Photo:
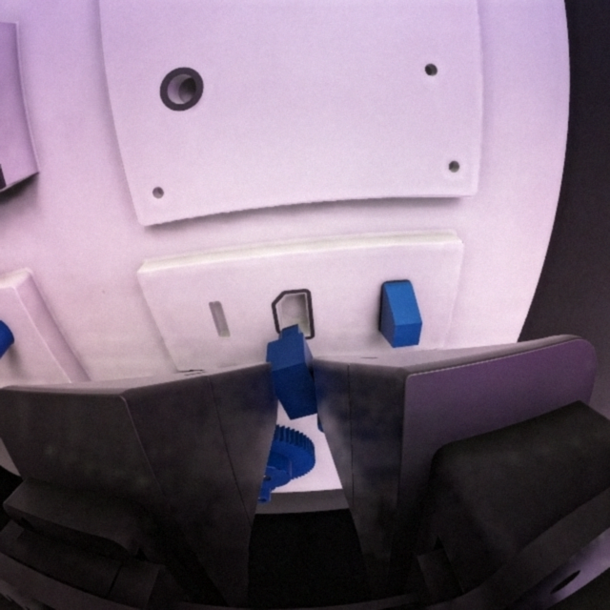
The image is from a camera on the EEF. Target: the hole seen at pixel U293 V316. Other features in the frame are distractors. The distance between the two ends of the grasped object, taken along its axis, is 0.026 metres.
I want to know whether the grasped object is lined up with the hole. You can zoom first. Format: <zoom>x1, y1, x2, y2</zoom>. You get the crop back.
<zoom>210, 270, 390, 450</zoom>
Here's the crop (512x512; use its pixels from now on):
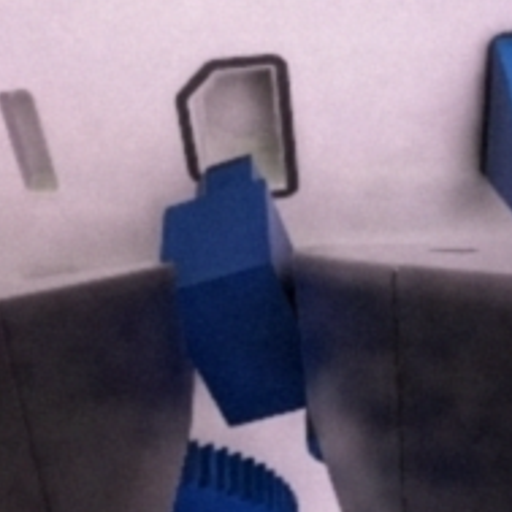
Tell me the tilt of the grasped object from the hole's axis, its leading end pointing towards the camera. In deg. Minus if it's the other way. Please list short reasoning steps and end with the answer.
If it were straight, the grasped object would be seen about 42° from end-on
It's seen about 34° from end-on
Its rear end leans 42 - 34 = 8° closer to the camera, so its leading end points farther from the camera
=> -8
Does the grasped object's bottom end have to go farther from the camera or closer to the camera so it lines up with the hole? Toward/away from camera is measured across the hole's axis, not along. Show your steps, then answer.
Leading end at x=242, y=214, hole at x=237, y=133
Gap along the axis ≈ 4.3 mm
Pushed straight in, it lands at x=242, y=192
Its miss has a component of 59.6 px farther from the camera
Scale that way ≈ 6.03 px/mm
Offset = 59.6 / 6.03 = 9.9 mm
=> Closer
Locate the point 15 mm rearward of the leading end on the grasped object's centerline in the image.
x=245, y=287
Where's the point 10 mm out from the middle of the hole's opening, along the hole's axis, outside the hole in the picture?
x=237, y=184
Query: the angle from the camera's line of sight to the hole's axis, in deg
37
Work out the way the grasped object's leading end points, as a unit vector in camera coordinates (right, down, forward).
[-0.05, -0.45, 0.89]
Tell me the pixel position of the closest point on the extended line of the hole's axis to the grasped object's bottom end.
x=237, y=154
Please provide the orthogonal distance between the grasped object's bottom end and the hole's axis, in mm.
9.9
